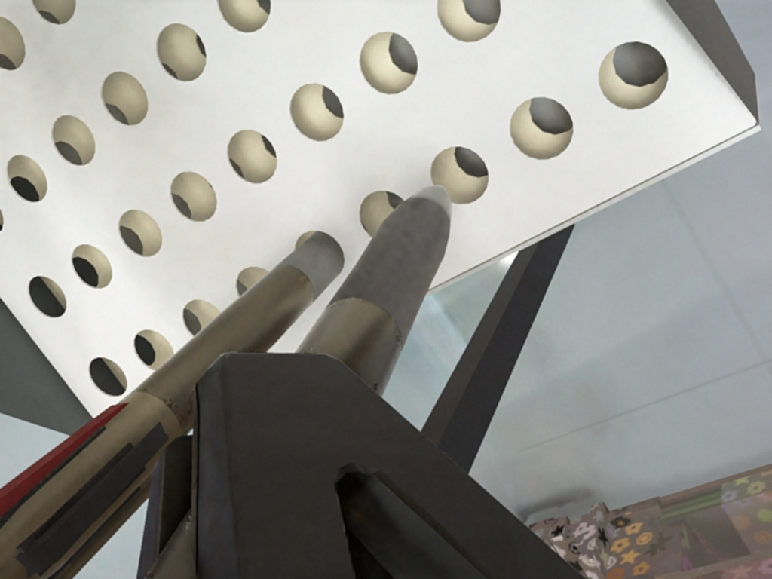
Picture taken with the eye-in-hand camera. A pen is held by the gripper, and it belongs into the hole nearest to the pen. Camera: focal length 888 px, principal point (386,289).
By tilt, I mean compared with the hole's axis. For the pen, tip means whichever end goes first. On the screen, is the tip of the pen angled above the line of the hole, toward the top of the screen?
Yes
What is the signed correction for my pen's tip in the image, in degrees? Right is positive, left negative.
5°
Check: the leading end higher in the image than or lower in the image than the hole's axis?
Higher
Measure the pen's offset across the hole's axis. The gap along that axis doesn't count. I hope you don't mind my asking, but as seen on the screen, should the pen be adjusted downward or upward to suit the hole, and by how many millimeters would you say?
Downward, 4.7 mm
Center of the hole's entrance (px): (459,175)
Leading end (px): (439,191)
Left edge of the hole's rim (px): (429,172)
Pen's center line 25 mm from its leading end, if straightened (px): (391,245)
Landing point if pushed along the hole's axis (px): (472,154)
